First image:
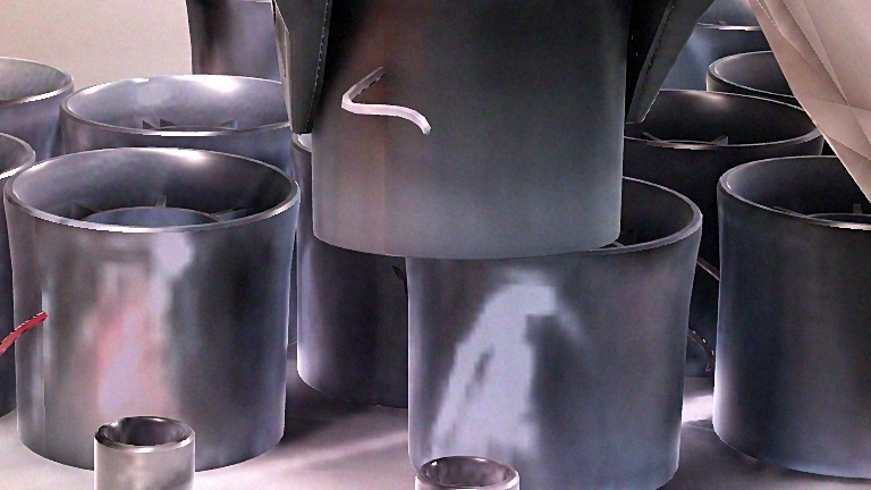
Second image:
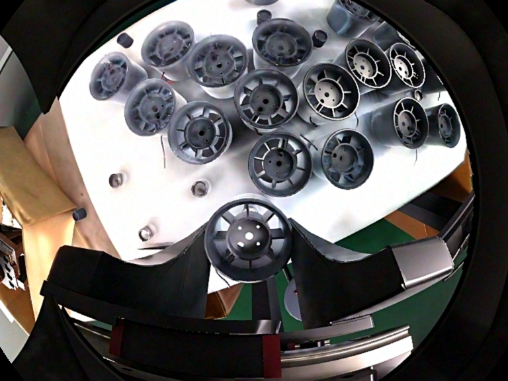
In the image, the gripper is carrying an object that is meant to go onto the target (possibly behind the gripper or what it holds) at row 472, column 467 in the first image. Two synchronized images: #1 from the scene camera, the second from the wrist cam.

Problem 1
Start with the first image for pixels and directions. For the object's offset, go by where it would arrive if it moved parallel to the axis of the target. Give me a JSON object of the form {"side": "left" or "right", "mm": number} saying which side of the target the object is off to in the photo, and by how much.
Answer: {"side": "left", "mm": 1}
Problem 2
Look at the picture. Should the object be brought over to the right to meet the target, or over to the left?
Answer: right
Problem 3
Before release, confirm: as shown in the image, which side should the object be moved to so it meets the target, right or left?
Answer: Right
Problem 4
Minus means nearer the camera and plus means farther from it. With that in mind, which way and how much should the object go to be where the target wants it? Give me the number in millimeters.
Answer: -6 mm
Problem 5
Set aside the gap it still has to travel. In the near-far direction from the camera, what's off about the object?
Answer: It's too far from the camera.
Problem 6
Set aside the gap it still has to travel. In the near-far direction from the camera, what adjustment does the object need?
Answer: Move it nearer the camera.
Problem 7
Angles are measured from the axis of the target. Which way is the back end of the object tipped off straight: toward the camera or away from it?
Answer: The back end is tipped away from the camera.
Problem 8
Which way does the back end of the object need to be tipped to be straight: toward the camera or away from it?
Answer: The back end needs to be tipped toward the camera.
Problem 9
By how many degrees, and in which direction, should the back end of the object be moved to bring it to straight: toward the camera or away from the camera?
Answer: 5.9°, toward the camera
